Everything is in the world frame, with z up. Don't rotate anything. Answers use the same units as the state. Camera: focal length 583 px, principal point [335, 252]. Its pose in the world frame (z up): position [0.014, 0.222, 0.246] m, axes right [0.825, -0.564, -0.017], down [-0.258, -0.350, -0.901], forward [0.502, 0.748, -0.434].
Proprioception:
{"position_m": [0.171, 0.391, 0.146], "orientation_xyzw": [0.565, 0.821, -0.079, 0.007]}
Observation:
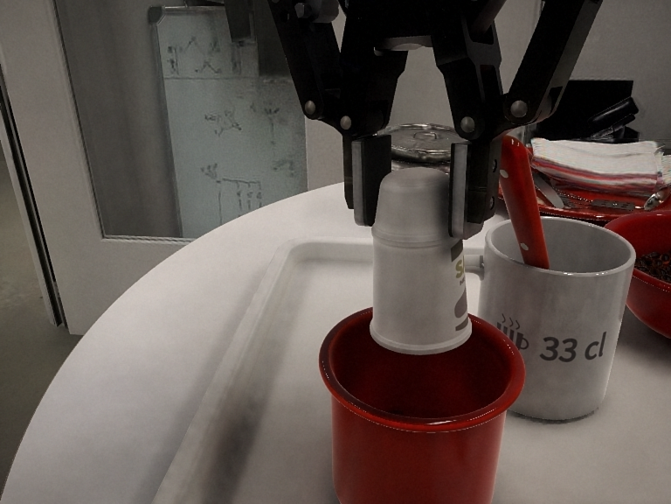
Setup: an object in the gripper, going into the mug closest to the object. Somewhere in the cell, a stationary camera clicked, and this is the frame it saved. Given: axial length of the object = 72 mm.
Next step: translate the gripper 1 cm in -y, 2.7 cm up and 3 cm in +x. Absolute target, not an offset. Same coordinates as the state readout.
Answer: [0.201, 0.381, 0.173]

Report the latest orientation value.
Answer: [0.565, 0.821, -0.079, 0.007]
